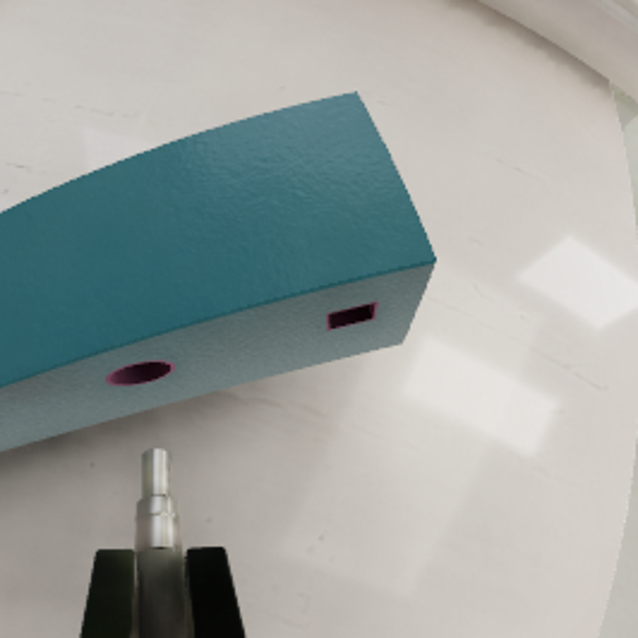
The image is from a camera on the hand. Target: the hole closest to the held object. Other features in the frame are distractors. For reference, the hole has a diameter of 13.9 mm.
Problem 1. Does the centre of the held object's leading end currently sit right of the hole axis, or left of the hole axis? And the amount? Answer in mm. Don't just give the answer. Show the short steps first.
Leading end at (156, 453), hole at (140, 373)
Gap along the axis ≈ 17.9 mm
Pushed straight in, it lands at (140, 374)
Its miss has a component of 0.1 px right
Scale that way ≈ 4.61 px/mm
Offset = 0.1 / 4.61 = 0.0 mm
=> 0.0 mm
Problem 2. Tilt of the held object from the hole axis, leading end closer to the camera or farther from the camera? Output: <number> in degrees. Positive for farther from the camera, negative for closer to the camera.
18
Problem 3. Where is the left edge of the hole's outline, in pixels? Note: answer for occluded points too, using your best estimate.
(108, 380)
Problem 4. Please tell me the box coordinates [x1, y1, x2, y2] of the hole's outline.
[109, 362, 171, 384]
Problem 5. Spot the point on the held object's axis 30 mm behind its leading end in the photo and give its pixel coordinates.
(161, 595)
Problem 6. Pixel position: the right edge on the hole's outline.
(171, 367)
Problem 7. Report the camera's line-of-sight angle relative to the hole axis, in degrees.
72 deg
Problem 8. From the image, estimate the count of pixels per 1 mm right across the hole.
4.6
